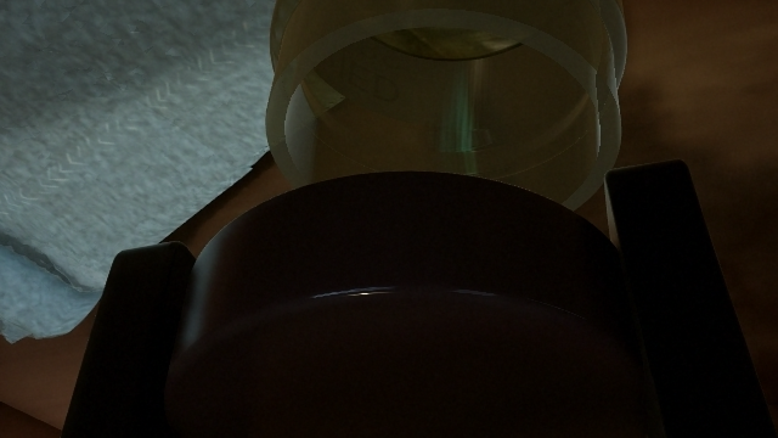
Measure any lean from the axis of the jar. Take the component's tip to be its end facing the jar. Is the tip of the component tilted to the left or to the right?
The tip is tilted to the left.
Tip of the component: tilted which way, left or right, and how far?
4° to the left
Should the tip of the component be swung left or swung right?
It should be swung right.
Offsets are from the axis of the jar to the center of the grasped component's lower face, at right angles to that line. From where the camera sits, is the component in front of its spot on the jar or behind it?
behind
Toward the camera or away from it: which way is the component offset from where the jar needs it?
Away
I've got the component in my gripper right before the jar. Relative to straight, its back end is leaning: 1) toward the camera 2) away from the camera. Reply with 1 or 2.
1
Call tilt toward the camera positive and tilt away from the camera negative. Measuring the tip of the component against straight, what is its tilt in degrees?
-5°
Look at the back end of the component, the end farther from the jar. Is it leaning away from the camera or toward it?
Toward it
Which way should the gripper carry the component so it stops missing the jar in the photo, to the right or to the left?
It should carry it to the right.
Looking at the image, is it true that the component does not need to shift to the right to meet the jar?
No
